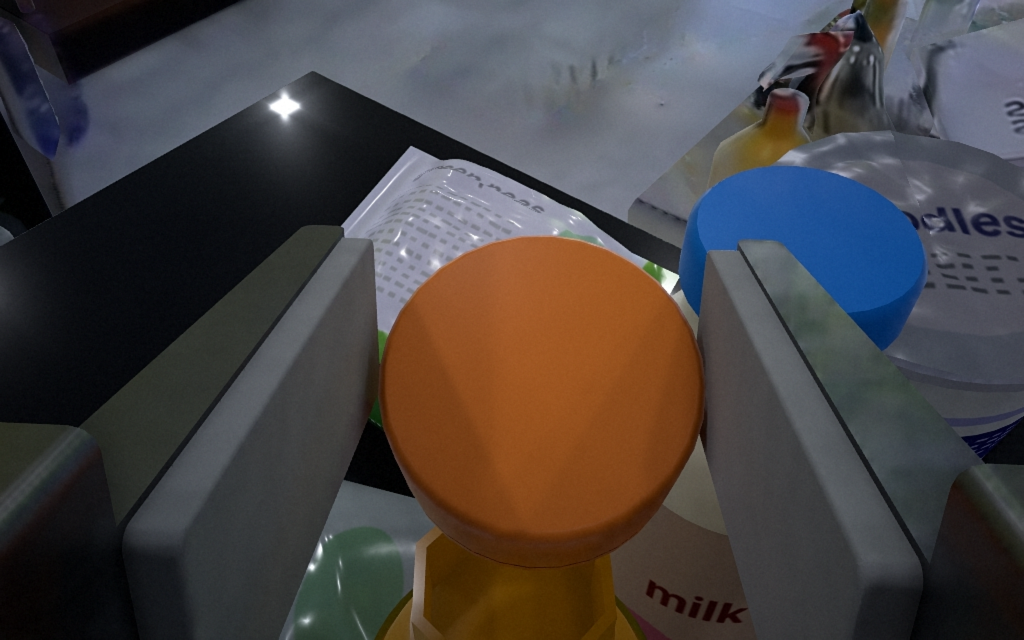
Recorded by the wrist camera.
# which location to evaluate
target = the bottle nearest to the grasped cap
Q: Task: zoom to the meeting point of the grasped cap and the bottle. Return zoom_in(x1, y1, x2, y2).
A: zoom_in(220, 20, 840, 640)
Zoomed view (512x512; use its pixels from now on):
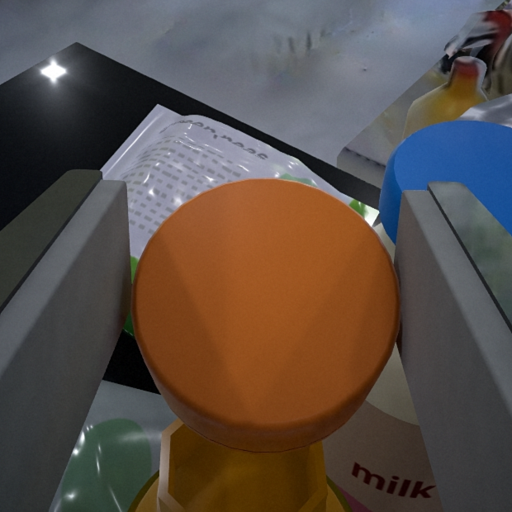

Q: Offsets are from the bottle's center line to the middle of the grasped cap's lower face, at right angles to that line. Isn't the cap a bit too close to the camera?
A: No

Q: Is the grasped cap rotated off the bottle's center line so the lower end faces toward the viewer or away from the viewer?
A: away
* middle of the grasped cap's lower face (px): x=263, y=335
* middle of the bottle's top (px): x=242, y=461
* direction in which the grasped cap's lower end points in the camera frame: [0.02, 0.40, 0.92]
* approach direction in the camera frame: [-0.01, 0.68, 0.73]
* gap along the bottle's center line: 20.4 mm
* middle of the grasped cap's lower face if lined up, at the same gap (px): x=243, y=390
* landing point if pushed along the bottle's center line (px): x=259, y=410
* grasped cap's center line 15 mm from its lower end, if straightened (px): x=267, y=265
